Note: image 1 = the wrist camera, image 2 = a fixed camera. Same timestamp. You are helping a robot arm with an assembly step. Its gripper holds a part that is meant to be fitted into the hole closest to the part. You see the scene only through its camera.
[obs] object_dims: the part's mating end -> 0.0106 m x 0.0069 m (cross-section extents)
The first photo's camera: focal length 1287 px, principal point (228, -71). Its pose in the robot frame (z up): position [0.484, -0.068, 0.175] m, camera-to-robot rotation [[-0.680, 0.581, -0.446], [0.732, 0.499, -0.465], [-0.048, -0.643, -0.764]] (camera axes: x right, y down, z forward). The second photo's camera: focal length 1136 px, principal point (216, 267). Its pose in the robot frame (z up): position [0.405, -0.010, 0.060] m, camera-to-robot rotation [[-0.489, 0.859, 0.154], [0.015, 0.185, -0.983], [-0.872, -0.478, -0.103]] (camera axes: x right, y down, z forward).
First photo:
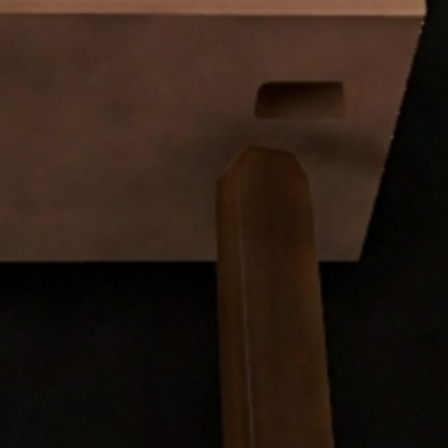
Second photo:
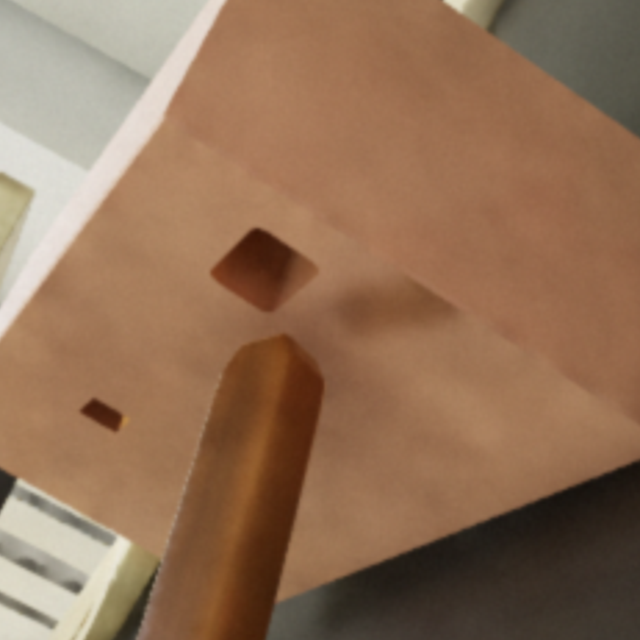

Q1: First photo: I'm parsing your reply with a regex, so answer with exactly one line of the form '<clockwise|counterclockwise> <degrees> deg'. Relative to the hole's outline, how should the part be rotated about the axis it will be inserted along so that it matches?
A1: counterclockwise 22 deg
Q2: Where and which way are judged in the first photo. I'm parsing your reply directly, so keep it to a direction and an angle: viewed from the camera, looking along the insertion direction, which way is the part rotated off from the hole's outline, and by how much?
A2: clockwise 22°
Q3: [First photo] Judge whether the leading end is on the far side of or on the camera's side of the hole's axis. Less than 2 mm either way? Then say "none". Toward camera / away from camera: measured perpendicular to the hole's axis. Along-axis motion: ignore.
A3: Far side
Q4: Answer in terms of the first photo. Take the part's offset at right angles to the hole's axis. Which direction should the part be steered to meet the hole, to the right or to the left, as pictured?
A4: It should be steered to the right.
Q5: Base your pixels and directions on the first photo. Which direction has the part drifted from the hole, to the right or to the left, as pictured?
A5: It has drifted to the left.
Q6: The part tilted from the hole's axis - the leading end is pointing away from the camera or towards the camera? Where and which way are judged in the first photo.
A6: Towards
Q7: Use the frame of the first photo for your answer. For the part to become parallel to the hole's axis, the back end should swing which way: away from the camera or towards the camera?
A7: Towards
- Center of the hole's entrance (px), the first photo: (304, 100)
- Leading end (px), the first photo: (261, 155)
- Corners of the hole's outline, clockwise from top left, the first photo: (257, 81), (358, 82), (350, 119), (253, 118)
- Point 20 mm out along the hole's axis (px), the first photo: (315, 256)
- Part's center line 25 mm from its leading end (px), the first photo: (270, 365)
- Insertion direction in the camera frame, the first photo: [-0.02, -0.76, 0.64]
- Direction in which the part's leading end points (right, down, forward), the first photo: [-0.03, -0.82, 0.57]
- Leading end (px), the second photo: (280, 351)
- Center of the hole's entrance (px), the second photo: (262, 272)
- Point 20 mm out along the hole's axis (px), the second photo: (193, 437)
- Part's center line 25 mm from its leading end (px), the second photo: (219, 579)
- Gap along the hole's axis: 3.7 mm
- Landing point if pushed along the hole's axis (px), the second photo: (291, 323)
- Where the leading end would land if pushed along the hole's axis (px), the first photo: (259, 128)
